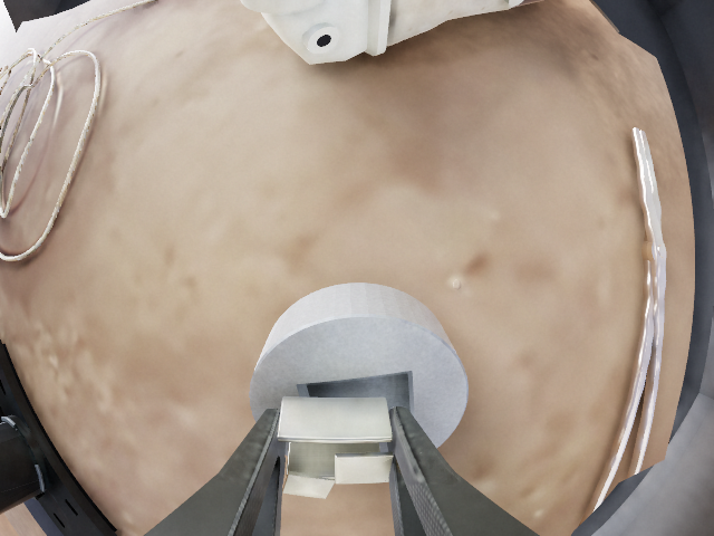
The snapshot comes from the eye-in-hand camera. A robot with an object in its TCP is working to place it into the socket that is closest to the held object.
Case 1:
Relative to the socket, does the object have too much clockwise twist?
Yes.
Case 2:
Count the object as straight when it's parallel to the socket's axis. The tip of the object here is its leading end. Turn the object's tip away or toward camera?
away
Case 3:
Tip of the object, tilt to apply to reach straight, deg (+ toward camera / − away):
-8°
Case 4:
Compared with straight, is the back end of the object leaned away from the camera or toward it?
Away from the camera
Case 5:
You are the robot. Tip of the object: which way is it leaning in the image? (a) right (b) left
b
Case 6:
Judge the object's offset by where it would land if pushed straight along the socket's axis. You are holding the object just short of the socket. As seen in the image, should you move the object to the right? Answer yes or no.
Yes
